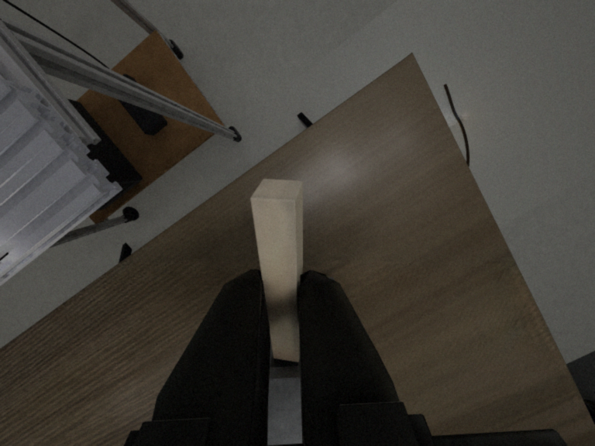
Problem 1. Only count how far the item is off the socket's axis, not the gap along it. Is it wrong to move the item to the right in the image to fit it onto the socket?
Yes

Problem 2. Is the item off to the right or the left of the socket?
It's off to the right.

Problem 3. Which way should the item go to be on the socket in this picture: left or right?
left

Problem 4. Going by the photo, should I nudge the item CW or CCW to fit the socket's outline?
Nudge it 11° CCW.

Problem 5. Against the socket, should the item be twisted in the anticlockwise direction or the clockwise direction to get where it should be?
anticlockwise

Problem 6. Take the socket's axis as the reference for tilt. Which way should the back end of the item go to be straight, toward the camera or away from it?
Away from the camera, by 20°.

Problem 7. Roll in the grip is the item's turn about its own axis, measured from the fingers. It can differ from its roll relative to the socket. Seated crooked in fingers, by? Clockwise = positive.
+12°

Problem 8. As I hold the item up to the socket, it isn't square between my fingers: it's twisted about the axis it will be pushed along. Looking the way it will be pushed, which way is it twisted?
Clockwise

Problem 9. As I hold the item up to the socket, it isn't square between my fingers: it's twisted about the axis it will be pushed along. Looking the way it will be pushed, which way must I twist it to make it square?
Counterclockwise

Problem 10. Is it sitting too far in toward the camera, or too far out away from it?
Too far in toward the camera
